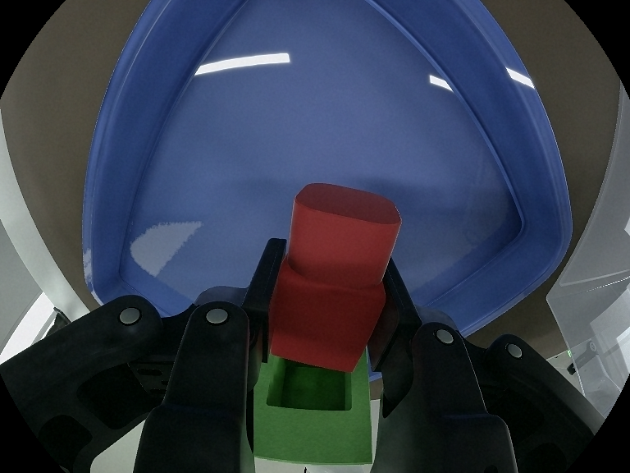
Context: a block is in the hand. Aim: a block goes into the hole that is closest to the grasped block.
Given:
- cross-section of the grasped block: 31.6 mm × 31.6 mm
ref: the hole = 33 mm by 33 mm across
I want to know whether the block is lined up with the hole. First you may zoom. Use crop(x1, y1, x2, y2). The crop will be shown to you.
crop(180, 183, 470, 473)
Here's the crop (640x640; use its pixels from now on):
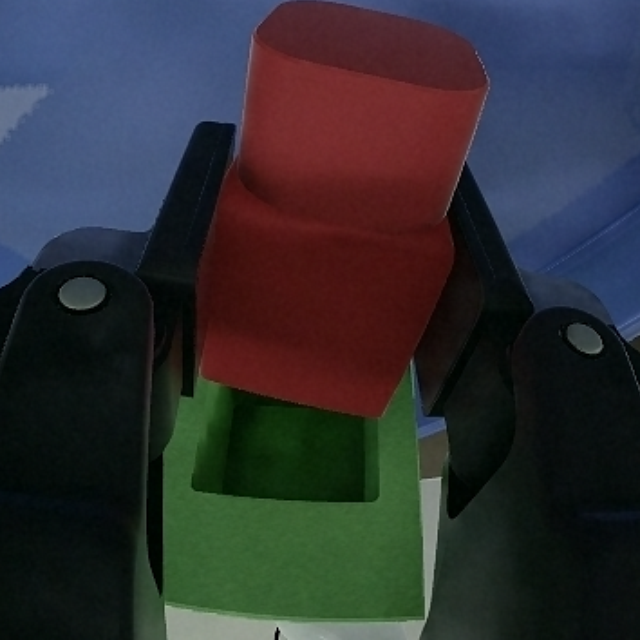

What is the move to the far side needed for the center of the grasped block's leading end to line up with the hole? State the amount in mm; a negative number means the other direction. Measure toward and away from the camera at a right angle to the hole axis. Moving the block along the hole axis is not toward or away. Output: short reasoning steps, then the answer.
Leading end at (305, 334), hole at (289, 418)
Gap along the axis ≈ 10.4 mm
Pushed straight in, it lands at (306, 360)
Its miss has a component of 57.2 px to the far side
Scale that way ≈ 4.45 px/mm
Offset = 57.2 / 4.45 = 12.9 mm
So: -12.9

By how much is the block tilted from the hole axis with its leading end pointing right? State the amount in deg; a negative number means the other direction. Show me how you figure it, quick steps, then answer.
Leading end at (305, 334)
50 mm back along its center line: (364, 87)
If it were straight, that would be at (299, 107)
The difference has a component of 69.8 px right
At about 7.85 px/mm, that's 69.8 / 7.85 = 8.9 mm
Its back end leans asin(8.9 / 50) = 10° that way, so its leading end points left
So: -10

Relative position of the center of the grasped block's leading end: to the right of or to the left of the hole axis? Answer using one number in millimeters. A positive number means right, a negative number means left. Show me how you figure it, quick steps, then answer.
Leading end at (305, 334), hole at (289, 418)
Gap along the axis ≈ 10.4 mm
Pushed straight in, it lands at (306, 360)
Its miss has a component of 19.5 px right
Scale that way ≈ 5.17 px/mm
Offset = 19.5 / 5.17 = 3.8 mm
So: 3.8

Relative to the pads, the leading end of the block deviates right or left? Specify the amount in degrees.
1 degree left

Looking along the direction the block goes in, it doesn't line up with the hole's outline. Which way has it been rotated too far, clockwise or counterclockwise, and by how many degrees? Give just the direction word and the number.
clockwise 7

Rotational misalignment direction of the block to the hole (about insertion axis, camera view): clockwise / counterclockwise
clockwise

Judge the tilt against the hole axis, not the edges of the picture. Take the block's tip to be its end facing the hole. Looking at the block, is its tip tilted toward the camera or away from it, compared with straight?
toward

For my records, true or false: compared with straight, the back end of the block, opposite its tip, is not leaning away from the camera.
False

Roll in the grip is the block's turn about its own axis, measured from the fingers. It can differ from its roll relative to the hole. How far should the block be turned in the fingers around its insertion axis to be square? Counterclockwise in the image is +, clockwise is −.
7°

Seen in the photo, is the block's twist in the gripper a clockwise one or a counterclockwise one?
It's a clockwise twist.

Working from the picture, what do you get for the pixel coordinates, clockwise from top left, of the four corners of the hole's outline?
(216, 341), (375, 348), (379, 502), (189, 490)

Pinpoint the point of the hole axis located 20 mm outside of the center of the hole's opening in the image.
(285, 370)
